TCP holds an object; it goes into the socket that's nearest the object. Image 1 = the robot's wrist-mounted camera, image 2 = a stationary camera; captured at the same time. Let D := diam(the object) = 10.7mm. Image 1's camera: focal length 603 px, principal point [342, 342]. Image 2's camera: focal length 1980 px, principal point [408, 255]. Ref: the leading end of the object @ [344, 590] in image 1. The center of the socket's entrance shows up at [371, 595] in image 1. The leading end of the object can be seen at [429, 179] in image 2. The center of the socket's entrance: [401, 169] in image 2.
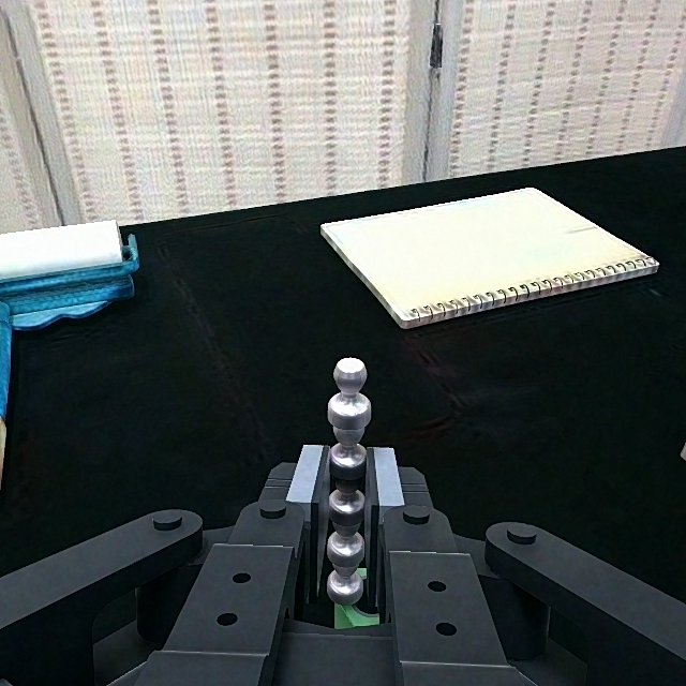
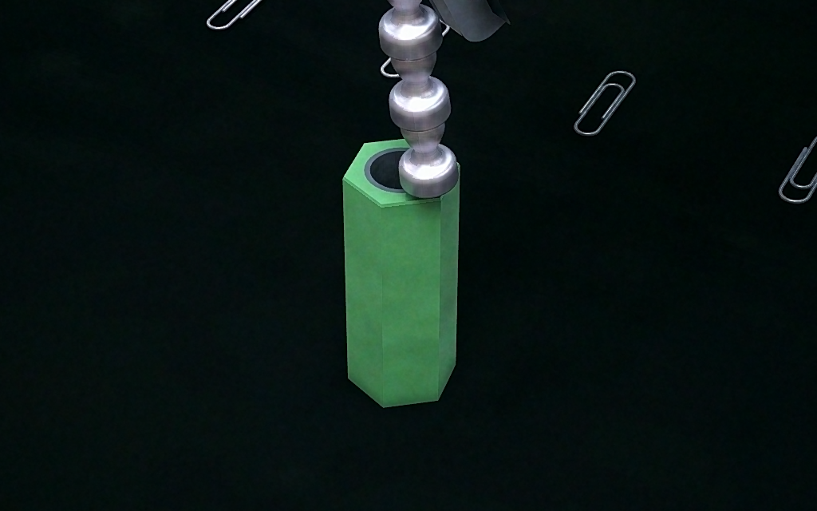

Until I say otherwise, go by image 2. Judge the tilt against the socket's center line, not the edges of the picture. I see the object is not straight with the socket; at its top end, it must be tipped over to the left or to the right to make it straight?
It must be tipped to the right.

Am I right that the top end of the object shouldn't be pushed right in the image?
No

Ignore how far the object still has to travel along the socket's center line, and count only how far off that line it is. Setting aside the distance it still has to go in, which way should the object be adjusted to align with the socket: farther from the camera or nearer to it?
Farther

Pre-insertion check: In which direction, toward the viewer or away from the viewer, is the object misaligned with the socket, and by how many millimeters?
Toward the viewer, 6.1 mm

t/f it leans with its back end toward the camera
true

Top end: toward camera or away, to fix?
away

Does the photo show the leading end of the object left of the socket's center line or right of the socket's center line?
Right
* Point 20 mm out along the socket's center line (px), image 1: [373, 555]
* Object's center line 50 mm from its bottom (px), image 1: [348, 459]
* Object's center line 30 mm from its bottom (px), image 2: [412, 50]
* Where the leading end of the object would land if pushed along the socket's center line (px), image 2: [429, 190]
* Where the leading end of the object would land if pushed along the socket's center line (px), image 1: [344, 595]
